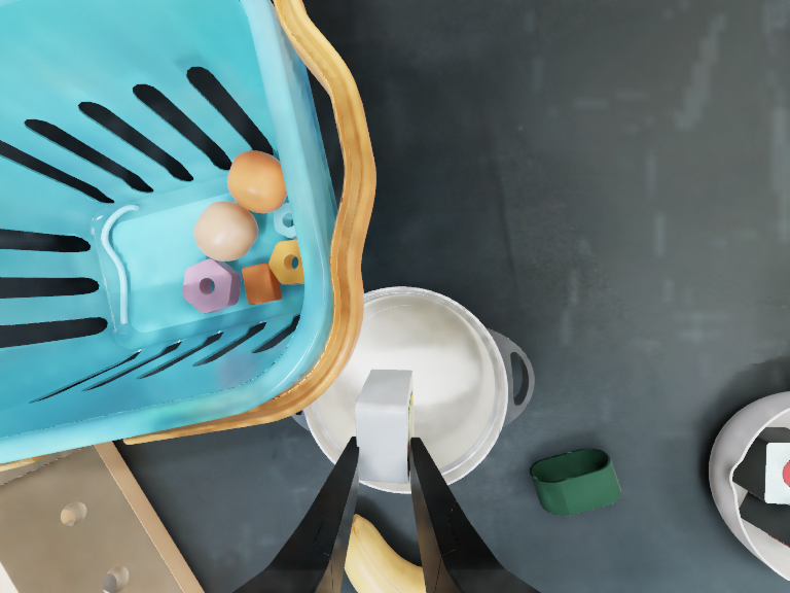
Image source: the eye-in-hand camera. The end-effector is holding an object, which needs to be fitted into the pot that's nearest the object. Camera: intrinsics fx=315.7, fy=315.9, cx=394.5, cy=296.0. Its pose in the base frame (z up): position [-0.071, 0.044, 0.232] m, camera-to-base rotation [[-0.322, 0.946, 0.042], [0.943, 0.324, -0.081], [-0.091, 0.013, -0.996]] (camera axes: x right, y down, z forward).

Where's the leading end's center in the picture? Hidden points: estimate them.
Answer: (393, 400)
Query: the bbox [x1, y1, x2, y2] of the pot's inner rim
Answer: [303, 289, 504, 490]
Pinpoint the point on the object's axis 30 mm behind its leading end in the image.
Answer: (384, 437)
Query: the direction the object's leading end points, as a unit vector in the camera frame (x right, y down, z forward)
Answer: [0.13, -0.21, 0.97]
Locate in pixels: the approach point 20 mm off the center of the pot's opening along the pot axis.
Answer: (398, 403)
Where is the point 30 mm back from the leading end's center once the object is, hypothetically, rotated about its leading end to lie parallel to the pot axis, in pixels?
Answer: (386, 424)
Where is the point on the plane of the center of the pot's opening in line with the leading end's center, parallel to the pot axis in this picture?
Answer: (395, 394)
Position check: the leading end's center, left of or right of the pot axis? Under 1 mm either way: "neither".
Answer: Left
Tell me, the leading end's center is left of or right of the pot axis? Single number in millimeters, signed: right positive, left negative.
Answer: -3
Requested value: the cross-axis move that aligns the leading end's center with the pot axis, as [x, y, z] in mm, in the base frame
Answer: [-3.4, 2.6, 0.0]
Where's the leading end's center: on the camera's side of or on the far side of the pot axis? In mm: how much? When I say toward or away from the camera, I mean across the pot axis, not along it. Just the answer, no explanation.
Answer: Far side, 3 mm
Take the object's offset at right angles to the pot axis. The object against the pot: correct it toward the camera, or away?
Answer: toward the camera
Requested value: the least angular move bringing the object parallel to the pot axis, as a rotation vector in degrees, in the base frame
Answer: [1, -11, 0]
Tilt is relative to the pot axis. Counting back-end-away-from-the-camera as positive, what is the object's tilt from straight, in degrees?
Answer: 11 degrees
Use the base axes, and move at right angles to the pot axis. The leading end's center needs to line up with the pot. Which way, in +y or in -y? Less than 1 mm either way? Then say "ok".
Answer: +y
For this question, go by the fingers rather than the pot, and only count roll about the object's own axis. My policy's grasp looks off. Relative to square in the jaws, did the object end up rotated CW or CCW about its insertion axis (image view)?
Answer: CCW
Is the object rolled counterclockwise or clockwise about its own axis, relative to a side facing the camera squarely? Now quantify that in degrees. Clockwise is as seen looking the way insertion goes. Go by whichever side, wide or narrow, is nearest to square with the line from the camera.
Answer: Counterclockwise, 15°
